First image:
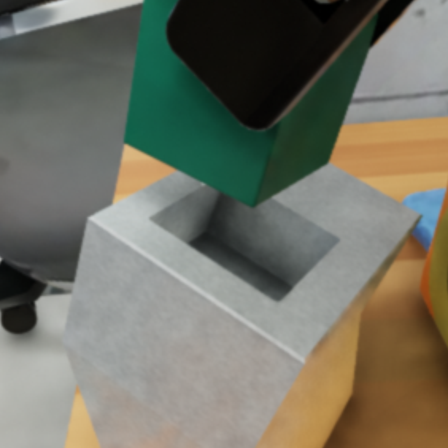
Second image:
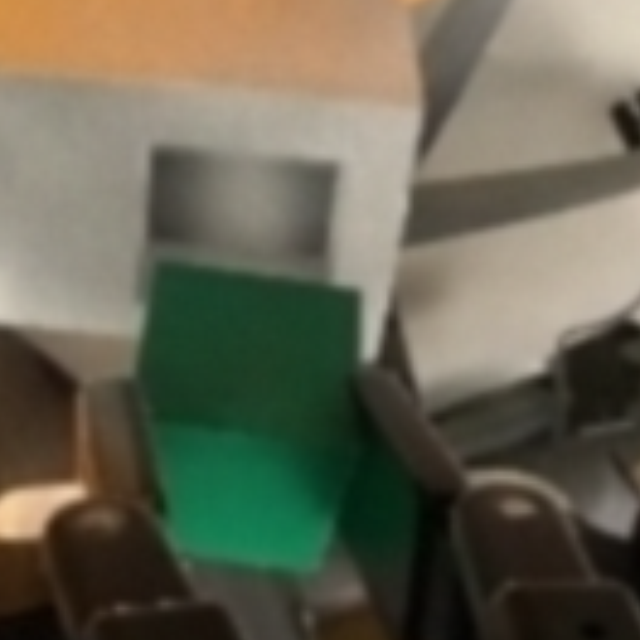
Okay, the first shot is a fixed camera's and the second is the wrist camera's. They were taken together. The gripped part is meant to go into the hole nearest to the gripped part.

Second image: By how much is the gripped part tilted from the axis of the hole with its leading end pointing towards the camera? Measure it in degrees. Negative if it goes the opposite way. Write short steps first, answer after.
If it were straight, the gripped part would be seen about 41° from end-on
It's seen about 47° from end-on
Its back end leans 47 - 41 = 6° further from the camera, so its leading end points nearer to the camera
So: 6
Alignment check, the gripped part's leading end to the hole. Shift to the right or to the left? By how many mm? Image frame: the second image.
left, 2.3 mm
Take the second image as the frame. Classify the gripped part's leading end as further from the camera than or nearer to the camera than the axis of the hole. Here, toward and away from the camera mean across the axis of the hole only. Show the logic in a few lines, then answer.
The second image: leading end at (245, 341), hole at (238, 236)
The first image: leading end at (229, 154), hole at (249, 229)
Let g be the gap along the axis, d the offset away from the second image's camera, and s the offset to the right in the second image
s ≈ 2.3 mm
In the second image it looks 15.3 mm out along the axis: 0.59 g + 0.81 d - 0.01 s = 15.3
In the first image it looks 11.8 mm out along the axis: 0.84 g + 0.14 d - 0.52 s = 11.8
Solving: g = 14.0 mm, d = 8.7 mm
So: further
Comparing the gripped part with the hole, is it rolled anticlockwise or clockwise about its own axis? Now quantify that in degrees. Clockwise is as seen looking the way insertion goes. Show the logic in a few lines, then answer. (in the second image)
Across its leading end, its midline runs from (146, 326) to (344, 355)
Matched to the hole, that would run from (146, 330) to (345, 352)
So it's rolled about 3° clockwise
So: clockwise, 3°
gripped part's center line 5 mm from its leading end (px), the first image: (235, 130)
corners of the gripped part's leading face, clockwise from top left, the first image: (121, 143), (211, 111), (328, 164), (252, 210)
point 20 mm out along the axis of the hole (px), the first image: (285, 145)
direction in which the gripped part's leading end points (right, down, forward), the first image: [-0.19, 0.78, 0.60]
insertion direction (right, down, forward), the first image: [-0.27, 0.72, 0.64]
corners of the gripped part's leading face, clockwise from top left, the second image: (155, 256), (364, 287), (325, 417), (138, 389)
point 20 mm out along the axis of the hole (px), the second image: (231, 320)
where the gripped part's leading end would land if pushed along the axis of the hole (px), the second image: (249, 283)
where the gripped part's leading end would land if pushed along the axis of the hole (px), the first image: (208, 212)
